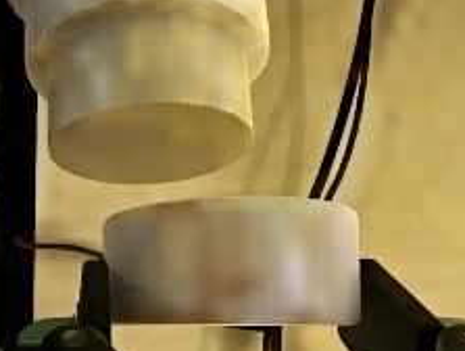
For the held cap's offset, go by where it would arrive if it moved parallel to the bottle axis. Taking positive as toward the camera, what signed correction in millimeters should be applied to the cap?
-3.1 mm
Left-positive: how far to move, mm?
18.2 mm
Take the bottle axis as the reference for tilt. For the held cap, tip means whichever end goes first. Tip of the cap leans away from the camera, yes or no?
No
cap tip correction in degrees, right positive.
-2.4
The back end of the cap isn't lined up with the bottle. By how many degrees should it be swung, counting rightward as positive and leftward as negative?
+2.4°
